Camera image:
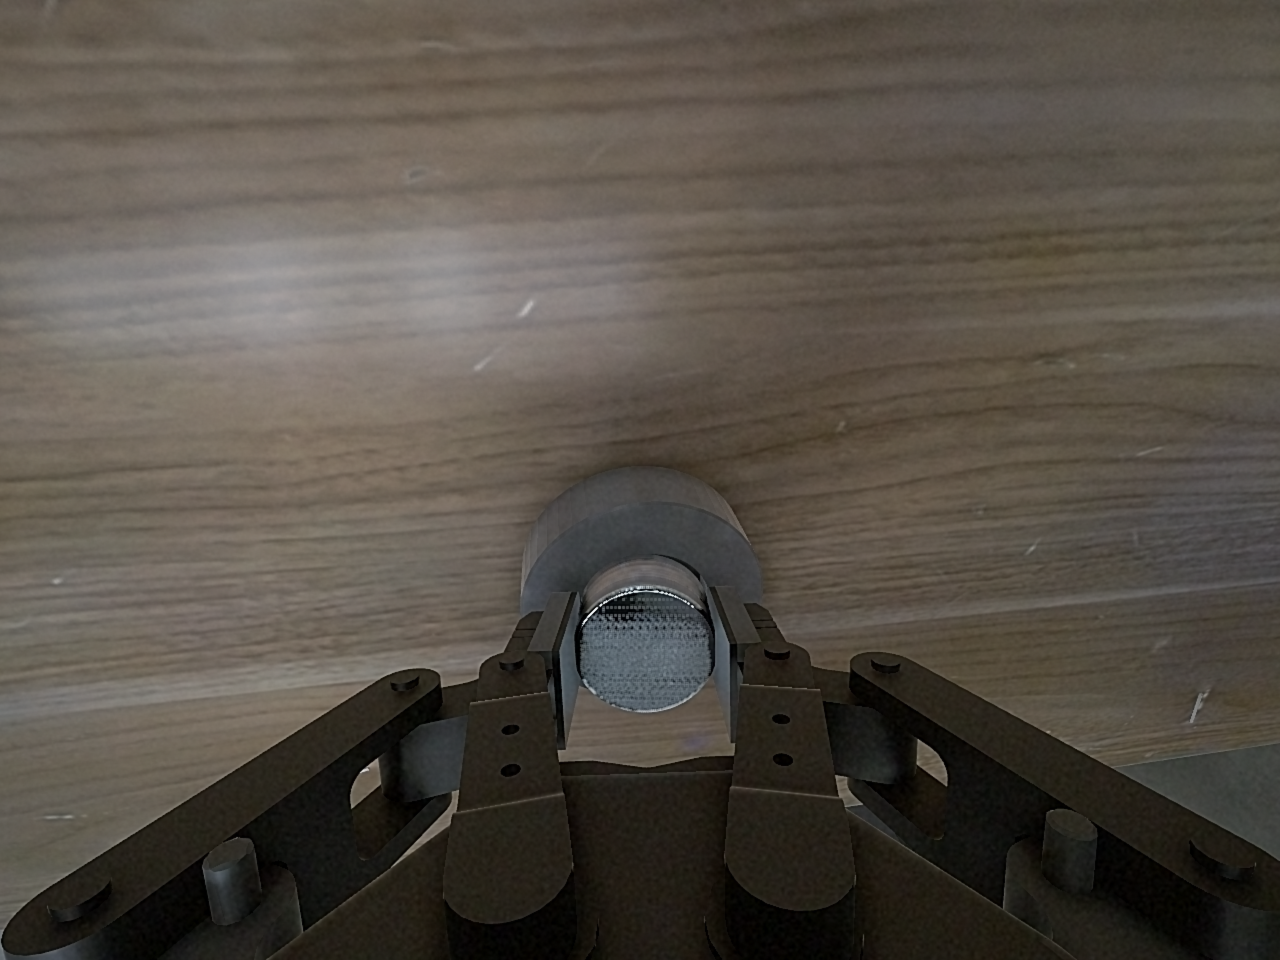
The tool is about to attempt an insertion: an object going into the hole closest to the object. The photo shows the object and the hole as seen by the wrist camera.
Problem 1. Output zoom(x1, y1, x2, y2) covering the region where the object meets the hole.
zoom(480, 470, 750, 740)
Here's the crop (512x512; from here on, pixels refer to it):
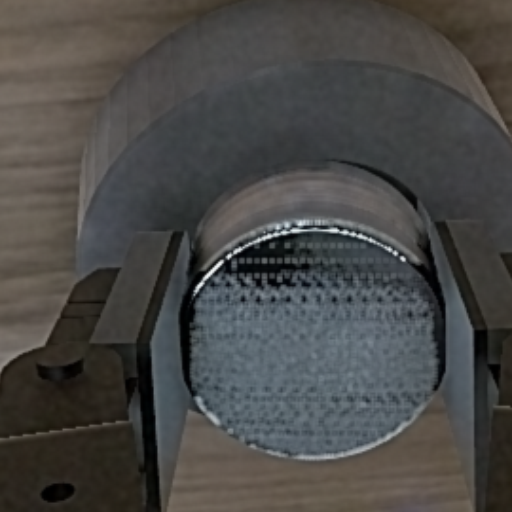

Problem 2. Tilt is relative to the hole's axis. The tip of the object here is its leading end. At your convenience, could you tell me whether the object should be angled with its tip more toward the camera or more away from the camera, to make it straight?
Toward

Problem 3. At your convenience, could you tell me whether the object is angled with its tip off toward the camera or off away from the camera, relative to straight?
Away

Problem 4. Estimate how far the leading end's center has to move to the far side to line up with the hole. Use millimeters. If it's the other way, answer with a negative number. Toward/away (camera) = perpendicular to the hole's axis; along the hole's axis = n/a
+3.5

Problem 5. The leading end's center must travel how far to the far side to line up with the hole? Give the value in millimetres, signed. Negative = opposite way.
+3.5

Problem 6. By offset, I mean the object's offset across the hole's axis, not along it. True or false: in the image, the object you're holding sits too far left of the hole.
True

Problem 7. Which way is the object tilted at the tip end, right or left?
Right

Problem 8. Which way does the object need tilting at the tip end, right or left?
Left

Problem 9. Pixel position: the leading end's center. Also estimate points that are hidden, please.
(311, 273)

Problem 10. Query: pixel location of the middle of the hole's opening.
(313, 262)

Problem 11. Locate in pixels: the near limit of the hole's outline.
(291, 163)

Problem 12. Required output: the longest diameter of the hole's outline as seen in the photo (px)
249 px

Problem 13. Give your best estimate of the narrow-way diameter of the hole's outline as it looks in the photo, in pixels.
190 px

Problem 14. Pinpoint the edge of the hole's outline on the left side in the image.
(191, 290)

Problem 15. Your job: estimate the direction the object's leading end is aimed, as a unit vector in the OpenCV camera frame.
[-0.01, -0.29, 0.96]

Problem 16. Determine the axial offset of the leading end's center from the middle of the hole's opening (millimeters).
6.1 mm

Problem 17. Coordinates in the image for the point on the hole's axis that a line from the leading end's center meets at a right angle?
(319, 290)

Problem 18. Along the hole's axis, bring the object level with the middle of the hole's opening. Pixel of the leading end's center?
(305, 245)
